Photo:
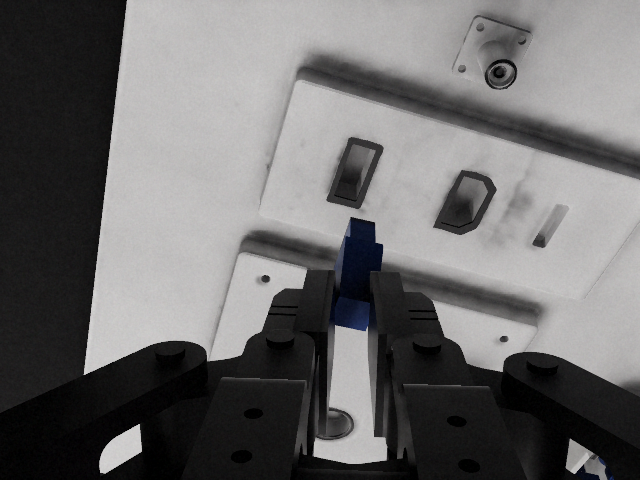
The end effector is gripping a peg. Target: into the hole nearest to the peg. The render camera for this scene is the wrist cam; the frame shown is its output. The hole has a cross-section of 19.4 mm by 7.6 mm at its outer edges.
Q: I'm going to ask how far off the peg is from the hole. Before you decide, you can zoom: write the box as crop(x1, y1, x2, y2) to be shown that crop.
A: crop(230, 120, 480, 370)
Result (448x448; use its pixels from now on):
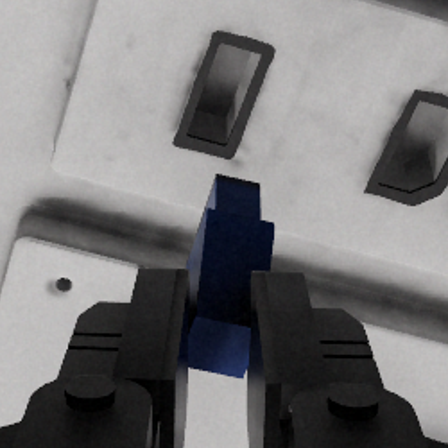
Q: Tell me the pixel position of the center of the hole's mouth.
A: [223, 96]
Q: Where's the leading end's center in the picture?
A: [222, 225]
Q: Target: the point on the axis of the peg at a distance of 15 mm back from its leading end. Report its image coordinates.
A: [220, 292]
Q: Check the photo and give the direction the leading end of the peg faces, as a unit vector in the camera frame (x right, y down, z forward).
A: [0.05, -0.63, 0.78]
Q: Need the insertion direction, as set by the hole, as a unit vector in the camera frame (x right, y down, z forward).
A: [0.04, -0.59, 0.81]
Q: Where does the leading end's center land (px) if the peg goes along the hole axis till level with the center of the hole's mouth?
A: [222, 111]
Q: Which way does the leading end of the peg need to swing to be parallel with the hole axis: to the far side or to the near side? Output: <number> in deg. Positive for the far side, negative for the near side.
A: 2.6
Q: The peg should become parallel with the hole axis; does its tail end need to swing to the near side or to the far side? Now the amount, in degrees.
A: 2.6 degrees to the near side
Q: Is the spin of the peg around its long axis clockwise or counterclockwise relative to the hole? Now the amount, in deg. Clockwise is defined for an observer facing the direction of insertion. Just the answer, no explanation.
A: 2.9 degrees counterclockwise
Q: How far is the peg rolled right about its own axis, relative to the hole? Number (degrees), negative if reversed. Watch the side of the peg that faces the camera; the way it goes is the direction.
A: -2.9
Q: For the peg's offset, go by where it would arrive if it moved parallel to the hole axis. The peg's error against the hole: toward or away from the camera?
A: Away
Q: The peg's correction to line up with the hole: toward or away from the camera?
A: Toward
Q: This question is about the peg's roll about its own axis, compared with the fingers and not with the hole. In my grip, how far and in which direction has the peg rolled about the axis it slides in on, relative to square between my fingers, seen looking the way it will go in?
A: 13.9° clockwise
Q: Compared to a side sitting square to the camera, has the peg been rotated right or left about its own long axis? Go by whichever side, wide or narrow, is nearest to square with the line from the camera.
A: right
